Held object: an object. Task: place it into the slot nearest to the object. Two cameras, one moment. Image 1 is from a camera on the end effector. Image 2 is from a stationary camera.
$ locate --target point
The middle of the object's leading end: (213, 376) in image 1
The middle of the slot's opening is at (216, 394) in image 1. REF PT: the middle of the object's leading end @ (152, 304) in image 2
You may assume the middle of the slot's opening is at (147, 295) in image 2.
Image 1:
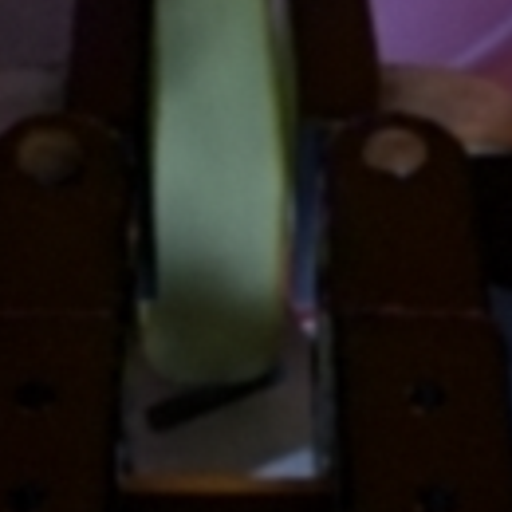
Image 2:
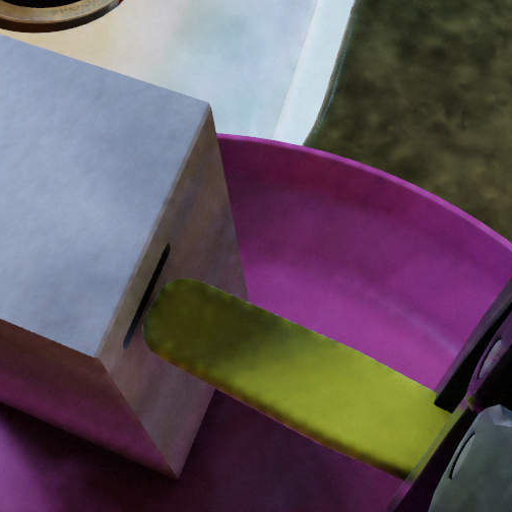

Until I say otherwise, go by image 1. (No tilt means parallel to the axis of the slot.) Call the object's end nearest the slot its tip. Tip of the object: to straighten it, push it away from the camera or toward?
Away

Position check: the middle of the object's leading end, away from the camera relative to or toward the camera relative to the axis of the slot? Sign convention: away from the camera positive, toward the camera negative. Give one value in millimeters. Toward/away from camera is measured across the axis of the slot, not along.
1.7

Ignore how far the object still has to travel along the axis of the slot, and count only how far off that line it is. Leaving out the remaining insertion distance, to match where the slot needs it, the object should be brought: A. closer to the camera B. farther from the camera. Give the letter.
A

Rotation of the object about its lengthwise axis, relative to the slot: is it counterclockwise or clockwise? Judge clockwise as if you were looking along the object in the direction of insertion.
Clockwise

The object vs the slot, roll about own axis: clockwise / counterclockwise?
Clockwise

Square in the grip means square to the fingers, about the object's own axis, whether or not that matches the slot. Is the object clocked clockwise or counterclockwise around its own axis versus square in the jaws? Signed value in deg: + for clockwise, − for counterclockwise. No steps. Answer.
-1

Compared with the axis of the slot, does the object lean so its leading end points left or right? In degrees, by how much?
Left, 1°

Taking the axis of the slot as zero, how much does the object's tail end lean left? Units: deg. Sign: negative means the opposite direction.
-1
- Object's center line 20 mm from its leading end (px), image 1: (211, 249)
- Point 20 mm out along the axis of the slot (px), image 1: (211, 284)
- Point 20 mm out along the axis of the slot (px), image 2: (278, 347)
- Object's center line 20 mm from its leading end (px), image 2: (279, 367)
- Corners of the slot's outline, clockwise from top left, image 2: (168, 240), (171, 248), (125, 351), (121, 344)
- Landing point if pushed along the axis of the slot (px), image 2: (147, 302)
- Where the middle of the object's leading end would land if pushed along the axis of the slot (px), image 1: (213, 380)
